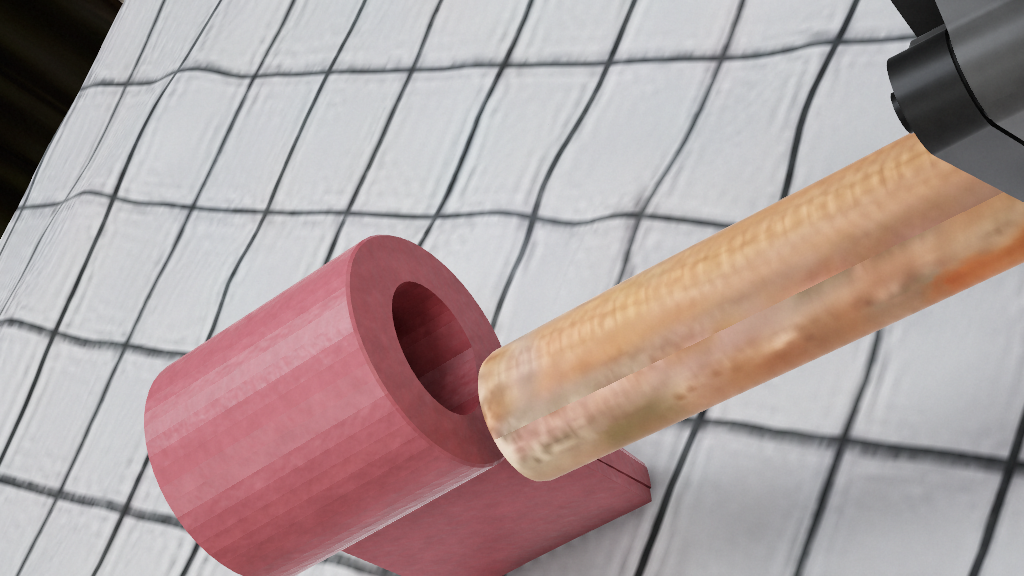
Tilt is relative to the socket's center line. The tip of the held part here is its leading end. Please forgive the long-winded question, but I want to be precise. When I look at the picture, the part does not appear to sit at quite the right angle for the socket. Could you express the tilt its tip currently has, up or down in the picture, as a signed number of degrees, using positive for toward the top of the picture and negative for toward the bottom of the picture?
+3°
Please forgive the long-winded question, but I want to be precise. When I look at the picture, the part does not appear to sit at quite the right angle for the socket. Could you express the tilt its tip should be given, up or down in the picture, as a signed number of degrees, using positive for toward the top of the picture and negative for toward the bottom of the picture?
-3°
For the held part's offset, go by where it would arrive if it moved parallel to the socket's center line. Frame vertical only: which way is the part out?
Toward the bottom
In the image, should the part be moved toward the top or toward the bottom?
Top
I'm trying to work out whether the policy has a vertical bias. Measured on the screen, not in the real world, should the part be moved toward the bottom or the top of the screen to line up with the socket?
Top
